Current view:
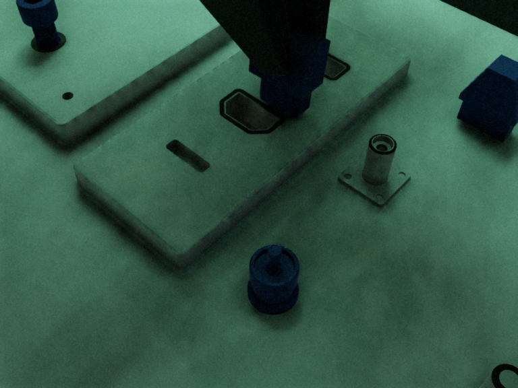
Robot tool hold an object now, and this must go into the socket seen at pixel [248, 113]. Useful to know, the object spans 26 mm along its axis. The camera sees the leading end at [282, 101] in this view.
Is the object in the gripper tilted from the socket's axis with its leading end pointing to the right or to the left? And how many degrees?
left, 3.5°
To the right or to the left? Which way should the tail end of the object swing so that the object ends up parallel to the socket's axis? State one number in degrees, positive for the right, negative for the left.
-3.5
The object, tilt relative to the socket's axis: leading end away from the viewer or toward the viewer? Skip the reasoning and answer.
toward
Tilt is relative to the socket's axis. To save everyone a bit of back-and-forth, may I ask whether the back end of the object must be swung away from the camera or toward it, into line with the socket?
Toward
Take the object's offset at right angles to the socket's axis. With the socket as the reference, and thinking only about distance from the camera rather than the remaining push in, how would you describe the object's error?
Further from the camera than the target
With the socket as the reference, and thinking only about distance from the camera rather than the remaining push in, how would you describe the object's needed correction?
Closer to the camera
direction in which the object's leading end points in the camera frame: [-0.07, 0.66, 0.75]
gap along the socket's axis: 2.6 mm
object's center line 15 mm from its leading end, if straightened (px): [284, 66]
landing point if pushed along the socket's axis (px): [282, 107]
